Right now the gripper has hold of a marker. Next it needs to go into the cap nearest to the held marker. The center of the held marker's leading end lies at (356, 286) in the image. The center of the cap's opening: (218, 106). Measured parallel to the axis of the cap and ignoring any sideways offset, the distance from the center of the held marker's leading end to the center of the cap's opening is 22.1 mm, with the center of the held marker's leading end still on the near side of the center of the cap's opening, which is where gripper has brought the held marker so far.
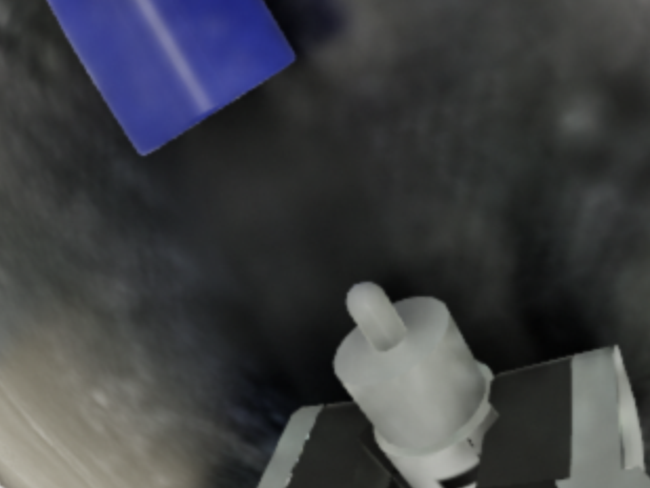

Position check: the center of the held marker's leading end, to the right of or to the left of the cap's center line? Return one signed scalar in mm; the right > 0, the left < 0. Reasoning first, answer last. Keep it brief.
Leading end at (356, 286), cap at (218, 106)
Gap along the axis ≈ 22.1 mm
Pushed straight in, it lands at (238, 95)
Its miss has a component of 22.3 px to the right
Scale that way ≈ 10.66 px/mm
Offset = 22.3 / 10.66 = 2.1 mm
=> 2.1

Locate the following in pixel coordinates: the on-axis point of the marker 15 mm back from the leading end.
(420, 385)

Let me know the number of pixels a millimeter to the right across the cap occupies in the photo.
10.2
